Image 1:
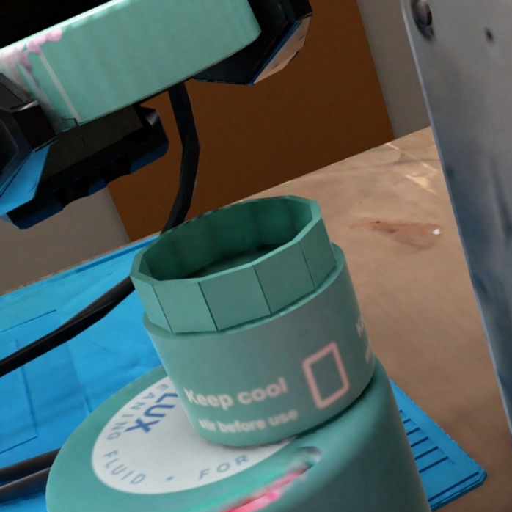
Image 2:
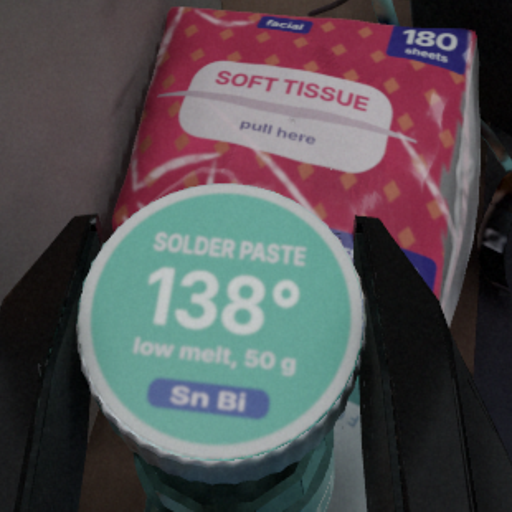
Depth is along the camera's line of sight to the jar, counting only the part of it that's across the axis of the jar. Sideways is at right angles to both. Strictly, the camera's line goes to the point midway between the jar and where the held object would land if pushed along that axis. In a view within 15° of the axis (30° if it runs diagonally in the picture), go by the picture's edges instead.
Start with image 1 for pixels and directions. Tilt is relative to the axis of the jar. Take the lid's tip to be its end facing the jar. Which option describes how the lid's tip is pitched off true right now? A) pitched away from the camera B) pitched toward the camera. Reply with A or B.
B
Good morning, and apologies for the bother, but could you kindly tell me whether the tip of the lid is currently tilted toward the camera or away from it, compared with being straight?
Toward
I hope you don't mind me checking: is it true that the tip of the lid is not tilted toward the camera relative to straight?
No
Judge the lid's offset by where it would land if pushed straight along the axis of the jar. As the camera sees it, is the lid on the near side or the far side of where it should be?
the near side
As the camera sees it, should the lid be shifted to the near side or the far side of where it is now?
the far side
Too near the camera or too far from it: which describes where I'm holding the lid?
Too near the camera.
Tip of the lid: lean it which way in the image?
Left
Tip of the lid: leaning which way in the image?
Right
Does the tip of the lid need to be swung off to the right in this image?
No.
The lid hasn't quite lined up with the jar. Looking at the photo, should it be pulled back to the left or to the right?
It should be pulled back to the right.
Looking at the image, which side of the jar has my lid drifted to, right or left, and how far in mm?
Left, 3.0 mm
